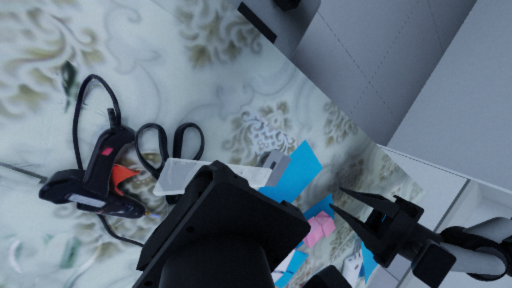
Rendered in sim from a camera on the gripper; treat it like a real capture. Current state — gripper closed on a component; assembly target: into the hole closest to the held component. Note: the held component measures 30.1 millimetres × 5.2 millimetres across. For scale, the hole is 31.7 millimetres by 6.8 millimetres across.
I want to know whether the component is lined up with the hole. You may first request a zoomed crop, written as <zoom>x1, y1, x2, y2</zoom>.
<zoom>200, 120, 300, 220</zoom>
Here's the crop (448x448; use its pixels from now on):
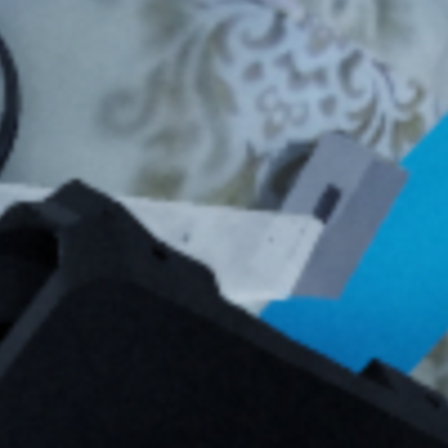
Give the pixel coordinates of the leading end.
[300, 258]
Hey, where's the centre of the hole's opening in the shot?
[314, 226]
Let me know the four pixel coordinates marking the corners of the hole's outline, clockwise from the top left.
[329, 182], [343, 192], [299, 269], [285, 259]
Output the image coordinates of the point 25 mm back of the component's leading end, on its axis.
[268, 257]
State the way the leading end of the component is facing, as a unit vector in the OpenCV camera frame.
[0.46, 0.15, 0.87]
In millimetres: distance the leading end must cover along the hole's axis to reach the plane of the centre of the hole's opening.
Can't tell exactly from this far: roughly 0 to 31 mm. A closer look would settle it.
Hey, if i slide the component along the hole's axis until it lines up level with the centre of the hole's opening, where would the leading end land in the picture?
[303, 258]
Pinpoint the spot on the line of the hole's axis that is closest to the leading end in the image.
[311, 225]
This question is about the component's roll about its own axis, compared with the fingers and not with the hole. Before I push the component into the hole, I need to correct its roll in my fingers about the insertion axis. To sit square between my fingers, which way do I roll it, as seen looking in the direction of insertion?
Clockwise
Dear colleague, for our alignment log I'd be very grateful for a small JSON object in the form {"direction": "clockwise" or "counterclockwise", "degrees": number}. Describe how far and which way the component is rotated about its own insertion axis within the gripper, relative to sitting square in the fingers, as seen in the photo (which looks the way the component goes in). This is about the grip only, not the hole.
{"direction": "counterclockwise", "degrees": 13}
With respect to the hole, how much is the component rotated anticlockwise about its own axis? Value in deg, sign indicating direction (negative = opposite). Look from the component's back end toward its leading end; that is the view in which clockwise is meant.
3
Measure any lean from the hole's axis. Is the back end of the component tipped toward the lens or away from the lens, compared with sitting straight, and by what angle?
Toward the lens, 3°
